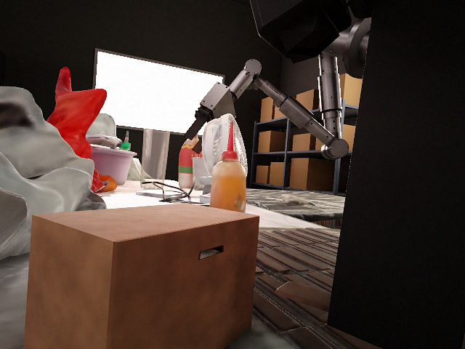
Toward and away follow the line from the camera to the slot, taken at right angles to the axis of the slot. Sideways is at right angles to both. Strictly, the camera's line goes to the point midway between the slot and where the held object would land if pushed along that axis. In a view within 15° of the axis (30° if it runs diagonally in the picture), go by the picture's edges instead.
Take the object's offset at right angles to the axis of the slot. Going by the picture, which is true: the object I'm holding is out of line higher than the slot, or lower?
lower
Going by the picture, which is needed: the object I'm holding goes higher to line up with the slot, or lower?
higher
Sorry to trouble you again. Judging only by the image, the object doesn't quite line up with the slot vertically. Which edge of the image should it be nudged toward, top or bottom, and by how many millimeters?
Top, 4 mm
